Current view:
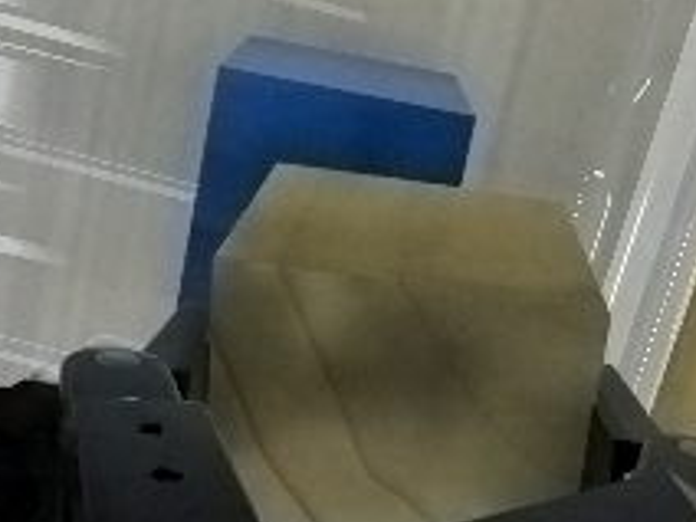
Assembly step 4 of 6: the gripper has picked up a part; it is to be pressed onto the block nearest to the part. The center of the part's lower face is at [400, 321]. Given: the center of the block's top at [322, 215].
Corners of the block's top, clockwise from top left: [216, 64], [478, 115], [423, 359], [174, 311]
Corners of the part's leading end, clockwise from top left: [276, 161], [566, 201], [521, 476], [247, 433]
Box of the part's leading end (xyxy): [247, 161, 566, 476]
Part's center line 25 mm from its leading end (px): [394, 384]
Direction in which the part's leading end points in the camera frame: [0.10, -0.18, 0.98]
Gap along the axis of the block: 26.3 mm
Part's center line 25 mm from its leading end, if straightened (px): [405, 385]
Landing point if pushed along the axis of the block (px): [397, 270]

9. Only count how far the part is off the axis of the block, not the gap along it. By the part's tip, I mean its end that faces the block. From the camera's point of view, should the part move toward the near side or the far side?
Toward the near side.

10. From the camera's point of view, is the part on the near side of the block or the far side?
The far side.

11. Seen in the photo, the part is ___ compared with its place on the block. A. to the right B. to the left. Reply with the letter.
A

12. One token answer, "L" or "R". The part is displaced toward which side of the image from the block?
R

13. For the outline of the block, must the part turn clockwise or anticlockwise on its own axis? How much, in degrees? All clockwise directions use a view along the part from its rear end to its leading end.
4 deg clockwise

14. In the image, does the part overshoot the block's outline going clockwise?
No.

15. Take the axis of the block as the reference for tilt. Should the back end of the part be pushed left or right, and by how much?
Right, 4°

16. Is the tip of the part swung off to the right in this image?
Yes.
